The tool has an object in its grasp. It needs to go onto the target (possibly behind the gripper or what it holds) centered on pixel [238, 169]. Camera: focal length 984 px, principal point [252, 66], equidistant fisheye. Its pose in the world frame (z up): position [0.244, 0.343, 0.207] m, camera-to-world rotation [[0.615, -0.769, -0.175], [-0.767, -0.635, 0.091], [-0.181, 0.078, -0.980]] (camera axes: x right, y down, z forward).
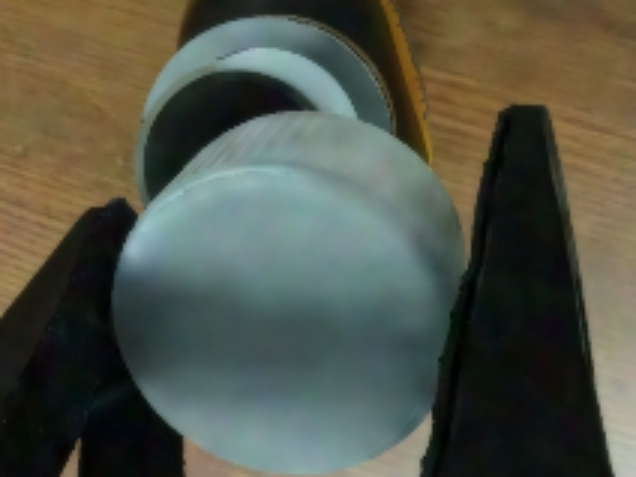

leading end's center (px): [311, 259]
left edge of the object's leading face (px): [164, 248]
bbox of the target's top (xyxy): [133, 61, 347, 274]
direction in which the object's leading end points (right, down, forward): [0.24, -0.19, 0.95]
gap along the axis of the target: 4.3 mm
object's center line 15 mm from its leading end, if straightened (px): [289, 308]
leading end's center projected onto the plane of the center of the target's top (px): [316, 248]
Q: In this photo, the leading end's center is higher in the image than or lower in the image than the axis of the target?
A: lower
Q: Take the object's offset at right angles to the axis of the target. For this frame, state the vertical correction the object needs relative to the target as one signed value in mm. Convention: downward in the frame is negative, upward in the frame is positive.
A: +7.8 mm
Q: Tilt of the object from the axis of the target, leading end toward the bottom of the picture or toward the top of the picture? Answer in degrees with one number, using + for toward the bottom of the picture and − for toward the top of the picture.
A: -7
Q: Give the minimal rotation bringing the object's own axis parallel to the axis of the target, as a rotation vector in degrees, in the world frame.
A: [-2, 7, 0]
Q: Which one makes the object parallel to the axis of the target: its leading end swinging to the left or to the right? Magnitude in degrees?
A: left, 3°
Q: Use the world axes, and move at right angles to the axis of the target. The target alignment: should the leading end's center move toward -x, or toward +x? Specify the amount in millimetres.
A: +x, 1.1 mm
